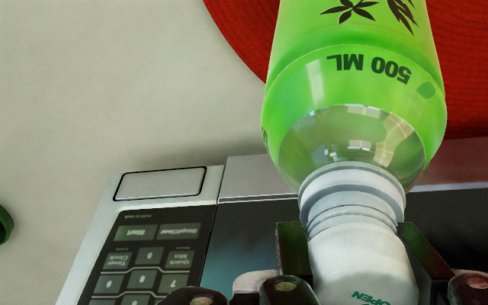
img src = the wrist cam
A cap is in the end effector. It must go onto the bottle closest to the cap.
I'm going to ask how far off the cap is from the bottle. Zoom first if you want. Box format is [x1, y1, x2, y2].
[270, 125, 450, 305]
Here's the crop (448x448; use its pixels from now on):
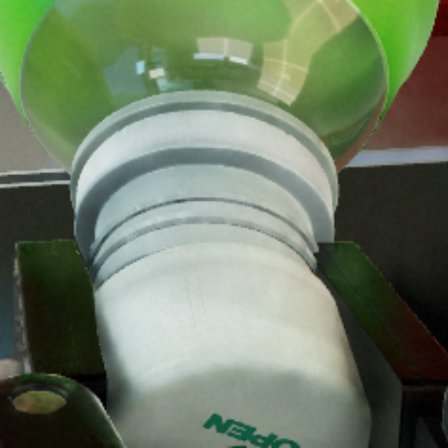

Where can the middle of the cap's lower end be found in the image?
x=202, y=337

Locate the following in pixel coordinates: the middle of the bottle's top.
x=202, y=319

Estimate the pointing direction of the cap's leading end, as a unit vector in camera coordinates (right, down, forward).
[0.00, -0.57, 0.82]

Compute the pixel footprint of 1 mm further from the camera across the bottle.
5.5

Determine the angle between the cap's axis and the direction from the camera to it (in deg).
46°

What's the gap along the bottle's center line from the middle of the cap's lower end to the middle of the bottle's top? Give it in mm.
4 mm

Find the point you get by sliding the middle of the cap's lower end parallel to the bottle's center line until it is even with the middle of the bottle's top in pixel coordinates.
x=202, y=308

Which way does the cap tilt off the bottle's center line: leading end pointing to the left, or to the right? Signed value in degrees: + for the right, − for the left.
-9

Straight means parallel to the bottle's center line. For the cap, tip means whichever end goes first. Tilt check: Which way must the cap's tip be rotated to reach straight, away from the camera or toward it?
The tip must be rotated 7° toward the camera.

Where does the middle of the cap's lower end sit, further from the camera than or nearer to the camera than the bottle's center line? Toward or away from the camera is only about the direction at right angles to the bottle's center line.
nearer

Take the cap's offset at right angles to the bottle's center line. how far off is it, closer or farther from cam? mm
closer, 2 mm
